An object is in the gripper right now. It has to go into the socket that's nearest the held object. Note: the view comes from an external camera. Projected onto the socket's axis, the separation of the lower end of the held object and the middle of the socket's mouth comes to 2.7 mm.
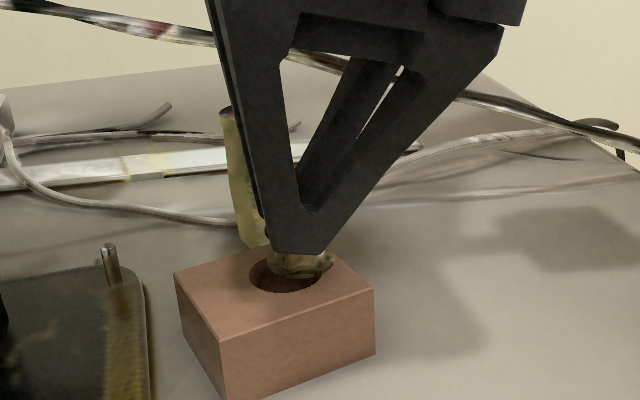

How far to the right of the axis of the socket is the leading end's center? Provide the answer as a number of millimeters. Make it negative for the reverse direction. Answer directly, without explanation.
+5

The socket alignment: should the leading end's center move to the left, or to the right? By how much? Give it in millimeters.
Left, 5 mm

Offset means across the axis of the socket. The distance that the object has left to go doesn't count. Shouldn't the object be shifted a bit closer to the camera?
Yes

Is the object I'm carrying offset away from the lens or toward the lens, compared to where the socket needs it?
It's offset away from the lens.

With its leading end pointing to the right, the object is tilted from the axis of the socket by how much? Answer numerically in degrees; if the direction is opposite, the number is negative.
-1

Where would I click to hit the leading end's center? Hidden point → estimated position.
(300, 260)

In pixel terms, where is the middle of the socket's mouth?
(285, 272)

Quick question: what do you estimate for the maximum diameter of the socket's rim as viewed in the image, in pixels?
75 px

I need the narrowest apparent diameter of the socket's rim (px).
39 px

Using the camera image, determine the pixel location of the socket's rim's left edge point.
(248, 275)

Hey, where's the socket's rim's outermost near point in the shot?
(287, 292)

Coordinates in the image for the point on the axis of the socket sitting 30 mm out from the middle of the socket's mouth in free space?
(277, 181)

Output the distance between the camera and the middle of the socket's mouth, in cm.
21.9 cm

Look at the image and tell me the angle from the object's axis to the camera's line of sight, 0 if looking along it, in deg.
59 degrees

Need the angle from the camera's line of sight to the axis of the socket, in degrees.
59 degrees

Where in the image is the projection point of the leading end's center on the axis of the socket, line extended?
(285, 264)

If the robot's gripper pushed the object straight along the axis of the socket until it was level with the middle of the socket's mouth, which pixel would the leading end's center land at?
(301, 268)

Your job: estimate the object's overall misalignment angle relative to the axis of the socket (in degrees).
1 degree
